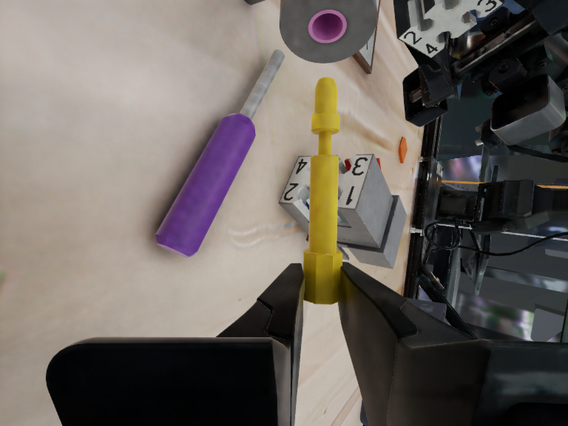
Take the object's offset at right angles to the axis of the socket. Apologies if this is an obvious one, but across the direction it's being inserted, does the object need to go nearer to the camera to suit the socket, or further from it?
nearer

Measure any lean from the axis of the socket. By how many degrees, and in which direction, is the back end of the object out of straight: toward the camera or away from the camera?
20.0°, away from the camera

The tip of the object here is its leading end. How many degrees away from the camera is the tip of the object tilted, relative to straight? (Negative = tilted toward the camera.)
-20.0°
